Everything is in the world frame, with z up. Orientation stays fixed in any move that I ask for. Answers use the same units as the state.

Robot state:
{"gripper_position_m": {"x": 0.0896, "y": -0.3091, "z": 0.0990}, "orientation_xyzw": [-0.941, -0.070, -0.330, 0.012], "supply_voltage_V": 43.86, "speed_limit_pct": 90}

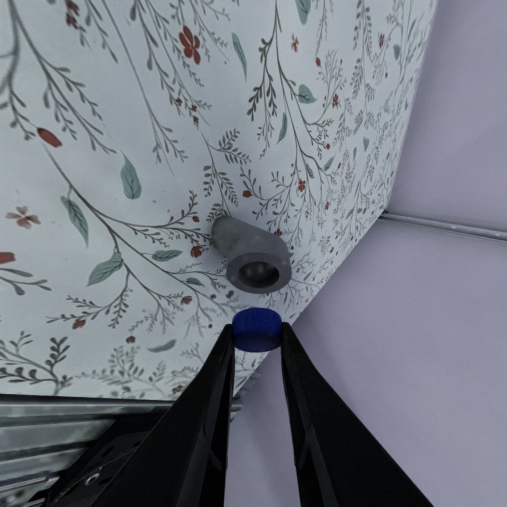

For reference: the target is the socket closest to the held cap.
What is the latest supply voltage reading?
43.86 V
